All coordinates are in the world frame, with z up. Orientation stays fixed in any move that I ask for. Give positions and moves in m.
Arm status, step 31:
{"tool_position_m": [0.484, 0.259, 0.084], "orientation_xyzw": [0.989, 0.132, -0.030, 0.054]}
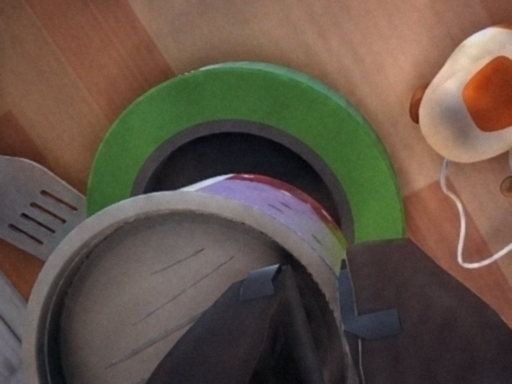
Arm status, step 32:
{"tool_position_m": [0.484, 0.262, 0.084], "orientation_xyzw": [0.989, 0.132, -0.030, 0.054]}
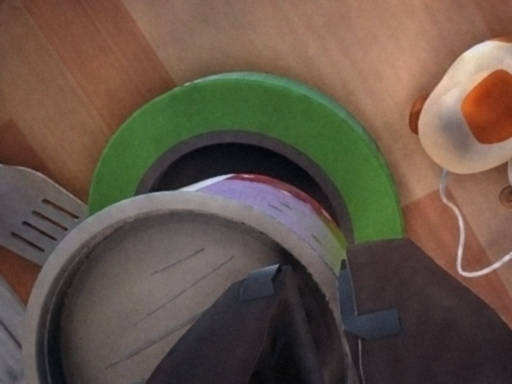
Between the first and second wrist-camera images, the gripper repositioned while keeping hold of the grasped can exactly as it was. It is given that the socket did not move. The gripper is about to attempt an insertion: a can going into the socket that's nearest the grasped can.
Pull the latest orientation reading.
[0.989, 0.132, -0.030, 0.054]

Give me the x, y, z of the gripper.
[0.484, 0.262, 0.084]

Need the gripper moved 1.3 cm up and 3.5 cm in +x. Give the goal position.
[0.519, 0.262, 0.097]

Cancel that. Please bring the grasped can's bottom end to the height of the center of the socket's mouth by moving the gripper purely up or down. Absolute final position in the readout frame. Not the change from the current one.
[0.484, 0.262, 0.063]
